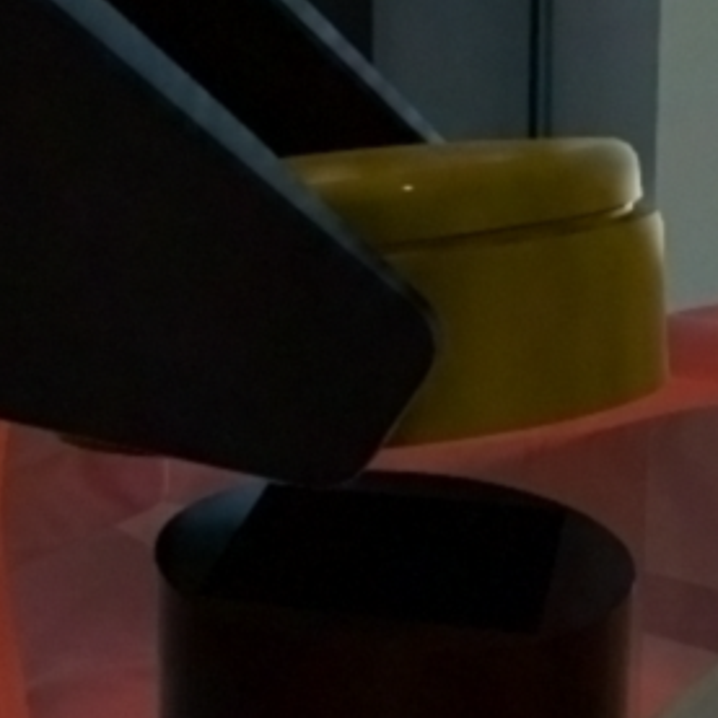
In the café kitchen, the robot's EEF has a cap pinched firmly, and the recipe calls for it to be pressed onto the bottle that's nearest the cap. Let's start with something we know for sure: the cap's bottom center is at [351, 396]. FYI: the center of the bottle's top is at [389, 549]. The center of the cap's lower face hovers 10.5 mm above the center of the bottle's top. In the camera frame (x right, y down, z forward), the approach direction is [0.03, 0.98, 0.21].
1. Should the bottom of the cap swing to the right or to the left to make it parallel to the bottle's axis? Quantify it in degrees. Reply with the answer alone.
left, 6.6°
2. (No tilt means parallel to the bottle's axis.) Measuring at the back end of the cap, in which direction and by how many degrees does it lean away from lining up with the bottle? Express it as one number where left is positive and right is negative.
+6.6°
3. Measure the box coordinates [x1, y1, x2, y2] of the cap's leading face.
[52, 347, 670, 458]
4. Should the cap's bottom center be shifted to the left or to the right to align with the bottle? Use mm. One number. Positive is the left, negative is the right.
-3
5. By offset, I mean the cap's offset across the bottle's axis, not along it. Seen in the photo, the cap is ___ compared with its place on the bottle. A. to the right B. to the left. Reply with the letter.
B
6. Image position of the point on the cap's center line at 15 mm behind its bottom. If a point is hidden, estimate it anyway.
[326, 169]
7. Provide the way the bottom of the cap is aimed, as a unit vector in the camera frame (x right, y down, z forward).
[0.12, 0.99, 0.04]
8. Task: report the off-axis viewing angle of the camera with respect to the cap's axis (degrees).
81.1°
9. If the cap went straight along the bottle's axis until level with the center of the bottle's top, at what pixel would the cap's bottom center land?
[350, 547]
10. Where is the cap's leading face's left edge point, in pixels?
[56, 422]
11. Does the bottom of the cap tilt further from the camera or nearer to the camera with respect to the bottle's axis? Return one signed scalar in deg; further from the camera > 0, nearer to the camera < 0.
-8.5
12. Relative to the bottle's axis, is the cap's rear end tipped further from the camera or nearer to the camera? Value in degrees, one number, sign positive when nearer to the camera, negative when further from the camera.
-8.5
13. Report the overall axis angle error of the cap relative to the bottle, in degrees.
10.8°
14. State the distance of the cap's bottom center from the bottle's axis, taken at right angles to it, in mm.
3 mm
